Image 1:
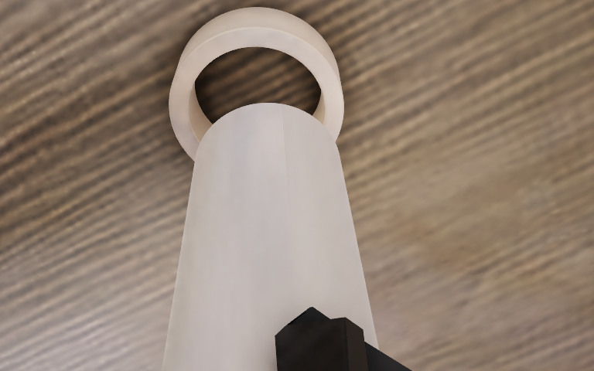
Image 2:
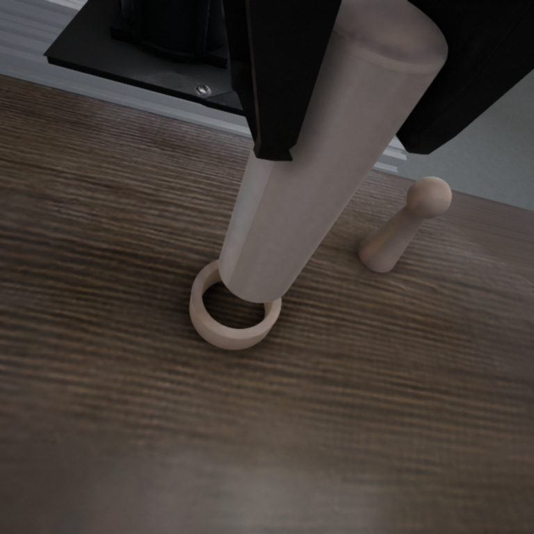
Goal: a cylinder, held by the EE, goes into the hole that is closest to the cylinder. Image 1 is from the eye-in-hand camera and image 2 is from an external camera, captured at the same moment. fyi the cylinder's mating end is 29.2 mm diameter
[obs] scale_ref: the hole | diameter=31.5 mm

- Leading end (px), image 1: (268, 168)
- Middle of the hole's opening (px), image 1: (256, 112)
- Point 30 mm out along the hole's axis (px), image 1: (252, 179)
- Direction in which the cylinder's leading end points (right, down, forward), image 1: [-0.04, -0.52, 0.86]
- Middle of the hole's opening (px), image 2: (237, 294)
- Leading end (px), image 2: (256, 268)
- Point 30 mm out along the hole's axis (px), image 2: (251, 258)
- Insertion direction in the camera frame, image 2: [-0.24, 0.52, 0.82]
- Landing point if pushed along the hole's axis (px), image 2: (243, 298)
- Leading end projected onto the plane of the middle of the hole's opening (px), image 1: (269, 111)
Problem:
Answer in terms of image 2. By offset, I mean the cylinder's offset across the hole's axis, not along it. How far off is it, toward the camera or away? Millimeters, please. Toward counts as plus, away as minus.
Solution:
+0.8 mm
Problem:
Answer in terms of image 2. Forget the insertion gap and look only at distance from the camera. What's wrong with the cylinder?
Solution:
Too close to the camera.
